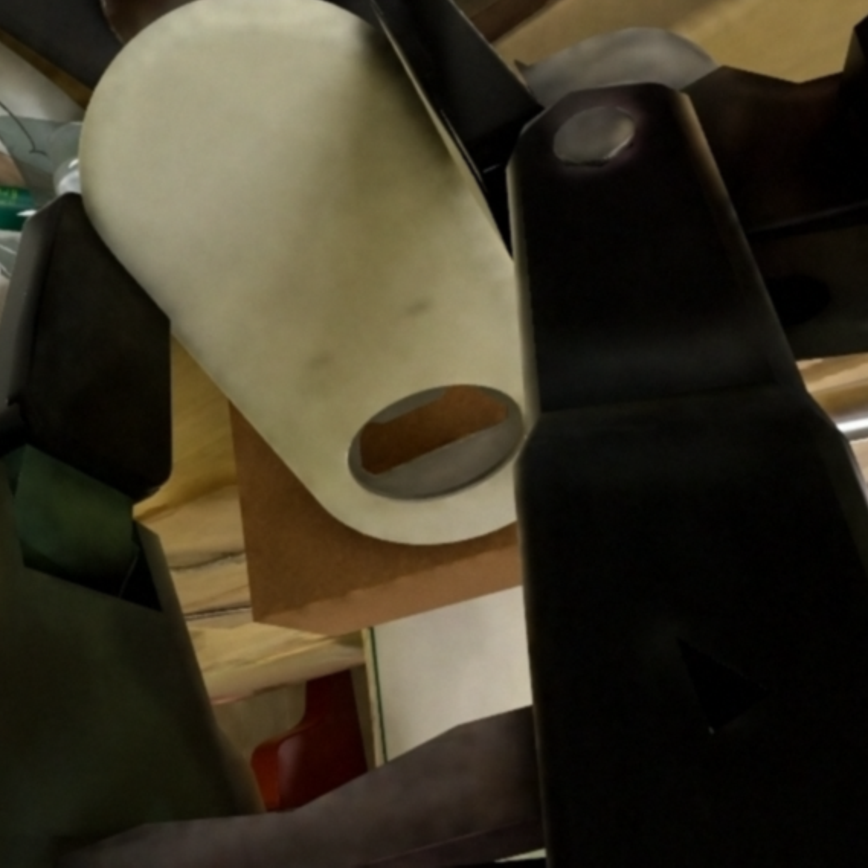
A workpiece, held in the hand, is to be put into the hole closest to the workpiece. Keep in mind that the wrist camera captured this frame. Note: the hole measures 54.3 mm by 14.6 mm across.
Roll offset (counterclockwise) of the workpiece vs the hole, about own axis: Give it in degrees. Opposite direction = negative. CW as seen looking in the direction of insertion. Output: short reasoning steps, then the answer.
Across its leading end, its midline runs from (451, 535) to (533, 503)
Matched to the hole, that would run from (451, 533) to (533, 504)
So it's rolled about 3° counterclockwise
Answer: 3

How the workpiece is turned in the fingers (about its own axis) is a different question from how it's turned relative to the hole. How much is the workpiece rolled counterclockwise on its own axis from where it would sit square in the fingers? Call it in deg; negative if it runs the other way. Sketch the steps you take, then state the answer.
Across its leading end, its midline runs from (451, 535) to (533, 503)
Square in the fingers, that would run from (451, 535) to (532, 502)
So it's rolled about 0°
Answer: 0

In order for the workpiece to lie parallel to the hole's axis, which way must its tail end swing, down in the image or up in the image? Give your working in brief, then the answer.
Leading end at (491, 519)
50 mm back along its center line: (369, 336)
If it were straight, that would be at (423, 442)
The difference has a component of 125.7 px up in the image
At about 6.41 px/mm, that's 125.7 / 6.41 = 19.6 mm
Its tail end leans asin(19.6 / 50) = 23° that way, so its leading end points down in the image
Answer: Down

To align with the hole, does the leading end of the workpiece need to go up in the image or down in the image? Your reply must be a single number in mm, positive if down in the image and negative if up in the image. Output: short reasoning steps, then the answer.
Leading end at (491, 519), hole at (466, 469)
Gap along the axis ≈ 4.1 mm
Pushed straight in, it lands at (495, 523)
Its miss has a component of 56.7 px down in the image
Scale that way ≈ 5.07 px/mm
Offset = 56.7 / 5.07 = 11.2 mm
Answer: -11.2

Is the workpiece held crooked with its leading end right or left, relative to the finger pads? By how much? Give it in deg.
1° left

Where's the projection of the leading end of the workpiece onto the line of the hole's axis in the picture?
(461, 464)
